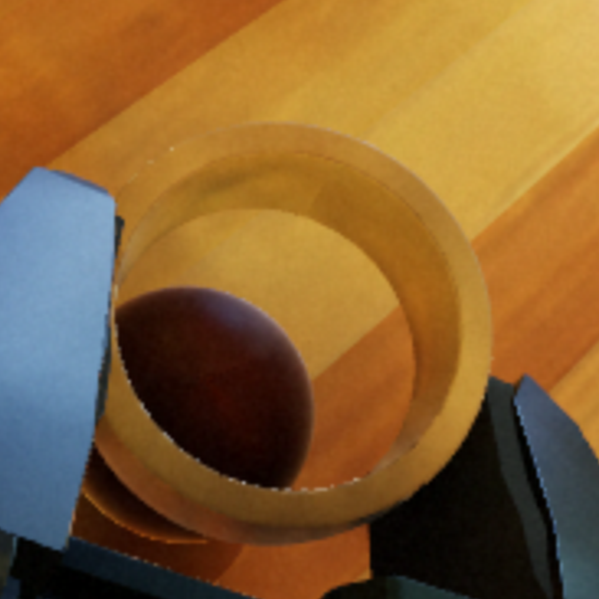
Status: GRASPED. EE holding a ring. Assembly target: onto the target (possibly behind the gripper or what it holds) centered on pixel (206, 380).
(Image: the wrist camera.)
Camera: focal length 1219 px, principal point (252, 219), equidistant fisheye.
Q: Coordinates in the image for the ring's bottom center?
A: (262, 355)
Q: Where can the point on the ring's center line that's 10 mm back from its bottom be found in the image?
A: (281, 329)
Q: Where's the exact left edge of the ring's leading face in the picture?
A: (69, 345)
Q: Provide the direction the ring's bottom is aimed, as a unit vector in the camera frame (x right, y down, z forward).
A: [-0.17, 0.36, 0.92]
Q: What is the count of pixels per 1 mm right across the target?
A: 9.2
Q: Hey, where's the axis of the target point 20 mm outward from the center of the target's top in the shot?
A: (238, 326)
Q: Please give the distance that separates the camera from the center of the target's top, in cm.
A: 13.1 cm
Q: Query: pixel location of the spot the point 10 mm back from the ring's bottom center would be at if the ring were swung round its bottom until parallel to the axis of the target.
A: (282, 328)
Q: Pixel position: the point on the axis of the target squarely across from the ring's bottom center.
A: (210, 373)
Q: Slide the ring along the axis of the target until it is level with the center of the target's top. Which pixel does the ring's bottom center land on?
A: (257, 362)
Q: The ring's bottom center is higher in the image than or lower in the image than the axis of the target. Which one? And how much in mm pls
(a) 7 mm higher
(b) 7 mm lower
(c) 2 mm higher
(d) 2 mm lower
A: c
